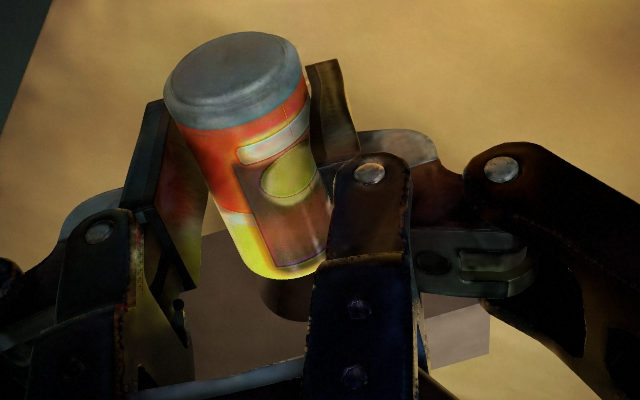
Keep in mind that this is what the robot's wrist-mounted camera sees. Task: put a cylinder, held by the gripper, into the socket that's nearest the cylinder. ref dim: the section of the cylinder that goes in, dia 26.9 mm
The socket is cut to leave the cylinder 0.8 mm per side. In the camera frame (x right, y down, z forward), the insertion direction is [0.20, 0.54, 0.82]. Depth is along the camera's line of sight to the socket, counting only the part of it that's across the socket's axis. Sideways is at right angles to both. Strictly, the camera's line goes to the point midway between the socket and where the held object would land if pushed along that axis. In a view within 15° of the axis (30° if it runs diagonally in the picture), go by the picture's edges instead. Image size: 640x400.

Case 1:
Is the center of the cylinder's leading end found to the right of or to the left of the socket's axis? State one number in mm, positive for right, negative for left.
0.3
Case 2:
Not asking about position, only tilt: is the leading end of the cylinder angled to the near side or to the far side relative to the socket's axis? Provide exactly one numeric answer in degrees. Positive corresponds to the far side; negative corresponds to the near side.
-11
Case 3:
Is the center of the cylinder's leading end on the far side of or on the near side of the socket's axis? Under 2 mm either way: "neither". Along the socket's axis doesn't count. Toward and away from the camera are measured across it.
neither
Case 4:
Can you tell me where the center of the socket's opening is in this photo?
[308, 271]
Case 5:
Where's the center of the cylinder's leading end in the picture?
[294, 237]
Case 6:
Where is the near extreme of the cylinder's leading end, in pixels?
[312, 275]
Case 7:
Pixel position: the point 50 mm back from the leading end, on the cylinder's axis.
[227, 66]
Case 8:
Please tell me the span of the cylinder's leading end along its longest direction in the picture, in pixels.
111 px
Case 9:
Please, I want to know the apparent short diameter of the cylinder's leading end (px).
78 px
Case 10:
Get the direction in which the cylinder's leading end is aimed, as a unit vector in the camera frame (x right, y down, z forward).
[0.23, 0.69, 0.69]
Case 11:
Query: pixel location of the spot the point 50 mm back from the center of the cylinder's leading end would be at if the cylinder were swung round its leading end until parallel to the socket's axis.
[230, 100]
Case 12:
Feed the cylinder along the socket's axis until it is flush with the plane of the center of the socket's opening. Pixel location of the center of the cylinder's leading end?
[309, 269]
